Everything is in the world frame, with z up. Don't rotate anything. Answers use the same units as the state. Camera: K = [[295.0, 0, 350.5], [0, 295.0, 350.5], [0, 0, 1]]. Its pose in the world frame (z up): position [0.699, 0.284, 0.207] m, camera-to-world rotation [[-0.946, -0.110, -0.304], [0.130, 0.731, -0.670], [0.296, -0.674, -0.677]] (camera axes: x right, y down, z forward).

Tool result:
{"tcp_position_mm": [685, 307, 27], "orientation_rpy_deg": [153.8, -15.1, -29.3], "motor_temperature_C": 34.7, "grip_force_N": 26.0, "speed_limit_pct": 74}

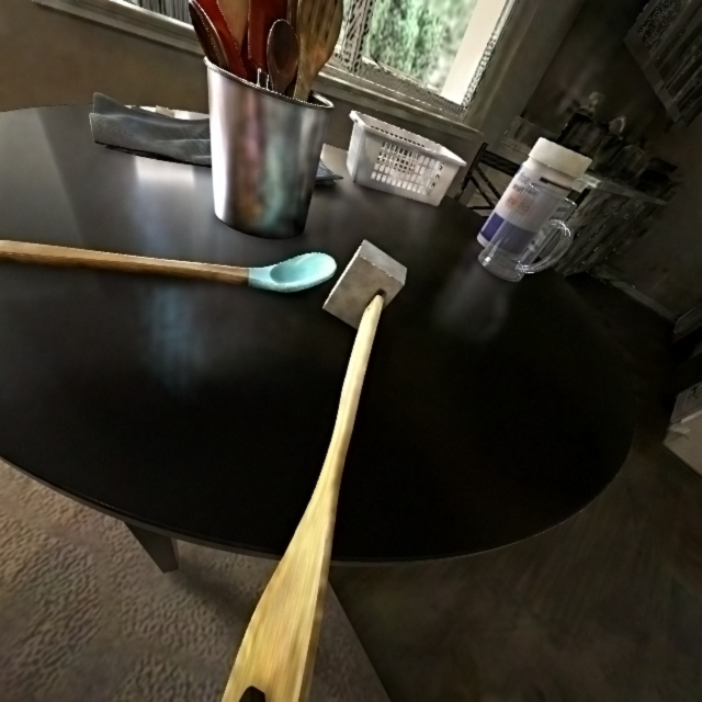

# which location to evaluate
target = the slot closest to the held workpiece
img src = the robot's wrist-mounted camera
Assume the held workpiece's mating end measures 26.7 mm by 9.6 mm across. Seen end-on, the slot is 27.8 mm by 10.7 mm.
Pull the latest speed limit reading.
74%

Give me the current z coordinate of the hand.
27 mm
